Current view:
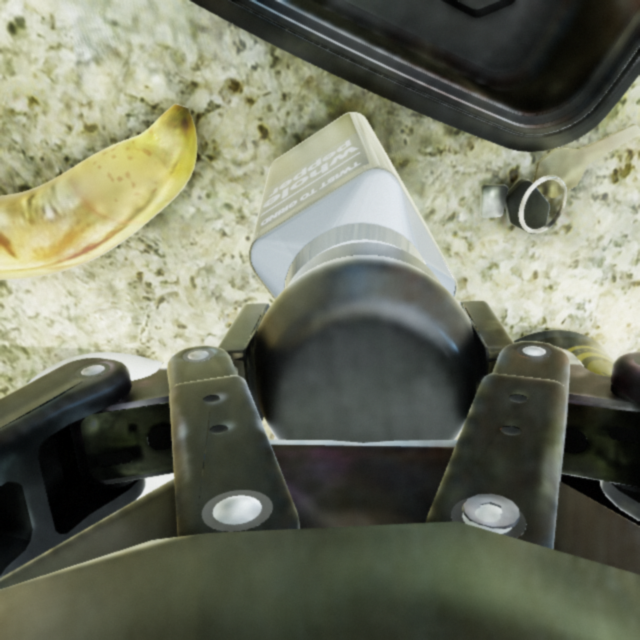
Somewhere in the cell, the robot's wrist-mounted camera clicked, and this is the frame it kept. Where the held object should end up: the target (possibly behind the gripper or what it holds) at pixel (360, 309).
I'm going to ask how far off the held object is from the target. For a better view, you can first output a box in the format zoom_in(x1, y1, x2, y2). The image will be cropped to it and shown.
zoom_in(230, 190, 520, 480)
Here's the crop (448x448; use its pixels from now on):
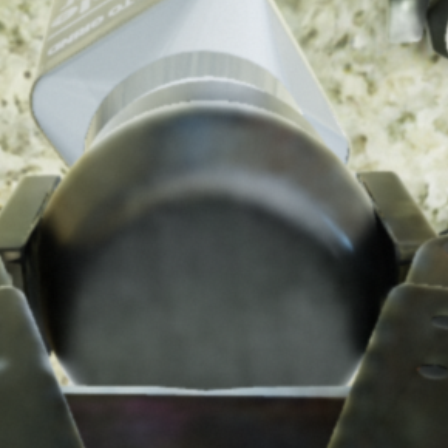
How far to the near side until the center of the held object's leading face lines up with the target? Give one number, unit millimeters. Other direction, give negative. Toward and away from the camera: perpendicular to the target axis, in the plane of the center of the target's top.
+1.8
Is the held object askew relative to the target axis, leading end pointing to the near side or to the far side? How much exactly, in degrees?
far side, 5.8°
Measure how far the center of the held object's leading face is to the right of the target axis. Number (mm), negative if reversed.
+0.2
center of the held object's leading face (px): (207, 208)
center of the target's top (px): (201, 185)
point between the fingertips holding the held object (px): (207, 220)
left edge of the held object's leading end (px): (78, 227)
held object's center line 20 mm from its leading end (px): (207, 256)
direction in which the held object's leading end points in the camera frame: [0.06, -0.38, 0.92]
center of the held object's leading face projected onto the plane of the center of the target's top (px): (204, 193)
